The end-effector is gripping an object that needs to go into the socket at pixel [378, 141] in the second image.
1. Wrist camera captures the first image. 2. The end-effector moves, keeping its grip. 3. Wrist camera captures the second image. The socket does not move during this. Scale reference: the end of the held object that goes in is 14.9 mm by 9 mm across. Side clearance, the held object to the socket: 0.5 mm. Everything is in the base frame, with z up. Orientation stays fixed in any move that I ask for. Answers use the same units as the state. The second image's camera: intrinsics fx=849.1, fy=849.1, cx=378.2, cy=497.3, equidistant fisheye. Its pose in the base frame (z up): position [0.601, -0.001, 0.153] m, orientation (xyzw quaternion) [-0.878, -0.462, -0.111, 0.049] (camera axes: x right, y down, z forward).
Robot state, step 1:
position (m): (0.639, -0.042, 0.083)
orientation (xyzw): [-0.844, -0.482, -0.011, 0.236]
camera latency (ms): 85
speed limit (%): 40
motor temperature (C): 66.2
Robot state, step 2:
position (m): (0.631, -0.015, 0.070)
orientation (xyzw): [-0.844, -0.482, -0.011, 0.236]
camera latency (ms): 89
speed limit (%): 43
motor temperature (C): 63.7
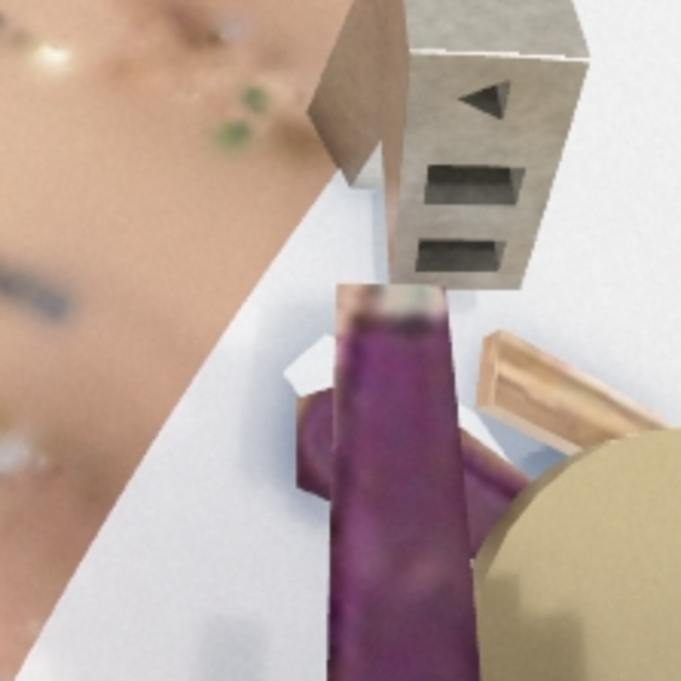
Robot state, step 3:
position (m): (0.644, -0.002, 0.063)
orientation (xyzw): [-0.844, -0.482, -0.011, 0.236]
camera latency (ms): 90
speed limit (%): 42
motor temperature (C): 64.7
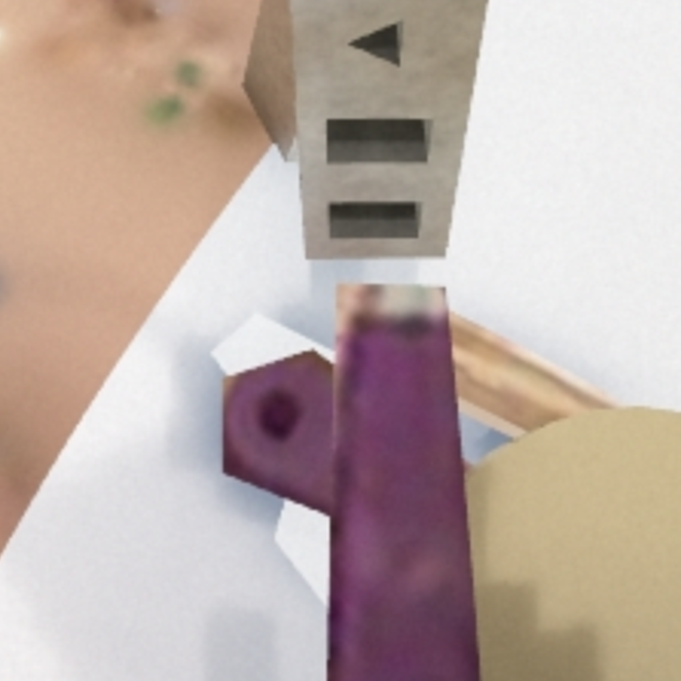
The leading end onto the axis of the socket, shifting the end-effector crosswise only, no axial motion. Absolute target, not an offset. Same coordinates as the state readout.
(0.645, -0.002, 0.061)

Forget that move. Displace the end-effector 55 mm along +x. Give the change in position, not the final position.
(0.055, 0.000, 0.000)
